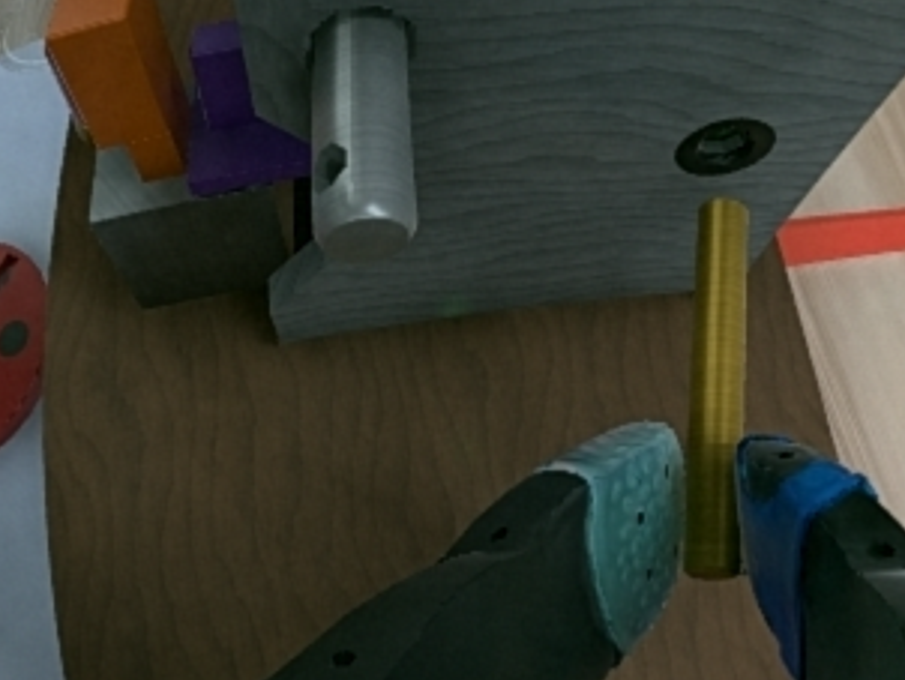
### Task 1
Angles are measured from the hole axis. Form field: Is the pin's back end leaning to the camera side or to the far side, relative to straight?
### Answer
The back end leans 8° to the camera side.
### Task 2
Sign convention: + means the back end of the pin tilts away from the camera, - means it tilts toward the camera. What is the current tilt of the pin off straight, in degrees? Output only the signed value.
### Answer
-8
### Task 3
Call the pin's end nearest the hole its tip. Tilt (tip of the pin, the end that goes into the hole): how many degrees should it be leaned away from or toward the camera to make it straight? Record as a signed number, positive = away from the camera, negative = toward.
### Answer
-8°
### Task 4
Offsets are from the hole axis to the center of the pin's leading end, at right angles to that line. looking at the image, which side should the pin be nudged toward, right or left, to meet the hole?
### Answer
right
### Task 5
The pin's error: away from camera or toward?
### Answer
Toward the camera.
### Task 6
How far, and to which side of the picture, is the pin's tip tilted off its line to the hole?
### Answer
12° to the right
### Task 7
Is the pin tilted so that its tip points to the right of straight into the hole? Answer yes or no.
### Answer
yes
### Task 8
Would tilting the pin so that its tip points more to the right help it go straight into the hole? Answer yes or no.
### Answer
no
